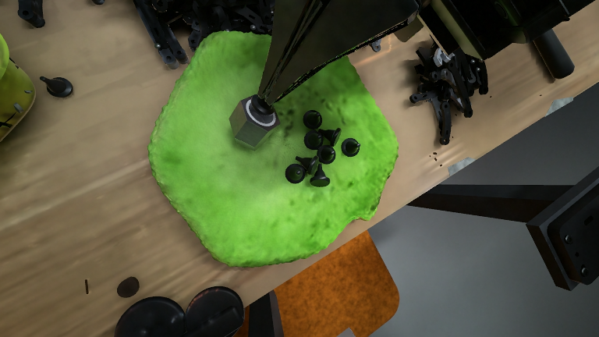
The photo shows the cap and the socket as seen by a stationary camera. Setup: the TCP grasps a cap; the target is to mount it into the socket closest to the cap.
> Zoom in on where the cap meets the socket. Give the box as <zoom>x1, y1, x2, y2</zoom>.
<zoom>200, 50, 300, 150</zoom>
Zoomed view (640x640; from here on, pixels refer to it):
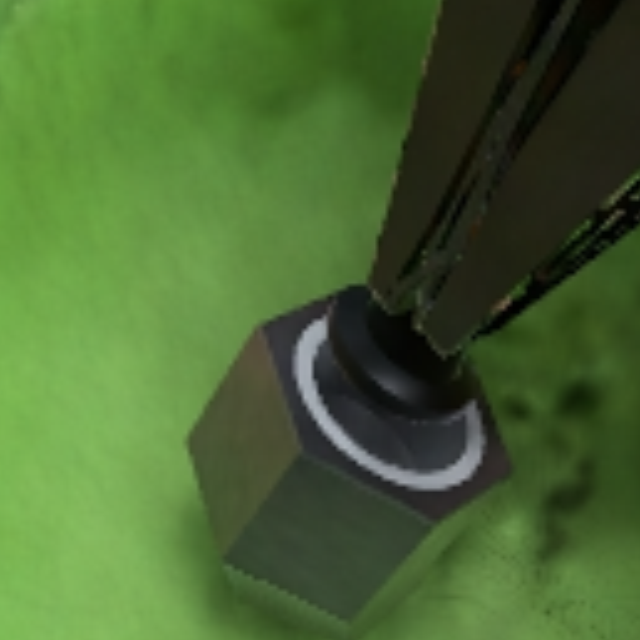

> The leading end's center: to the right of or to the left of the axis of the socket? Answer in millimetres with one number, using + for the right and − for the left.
-1.9

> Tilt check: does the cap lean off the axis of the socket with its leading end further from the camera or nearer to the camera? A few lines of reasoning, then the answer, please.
If it were straight, the cap would be seen about 51° from end-on
It's seen about 57° from end-on
Its tail end leans 57 - 51 = 6° further from the camera, so its leading end points nearer to the camera
Answer: nearer

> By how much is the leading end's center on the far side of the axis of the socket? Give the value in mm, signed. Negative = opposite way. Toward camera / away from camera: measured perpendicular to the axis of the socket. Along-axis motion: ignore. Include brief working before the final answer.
Leading end at (393, 366), socket at (393, 399)
Gap along the axis ≈ 2.8 mm
Pushed straight in, it lands at (379, 384)
Its miss has a component of 3.2 px further from the camera
Scale that way ≈ 6.45 px/mm
Offset = 3.2 / 6.45 = 0.5 mm
Answer: 0.5
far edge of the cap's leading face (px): (419, 332)
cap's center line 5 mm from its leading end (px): (419, 331)
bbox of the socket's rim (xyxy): [312, 327, 469, 473]
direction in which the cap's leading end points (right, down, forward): [-0.62, 0.50, 0.61]
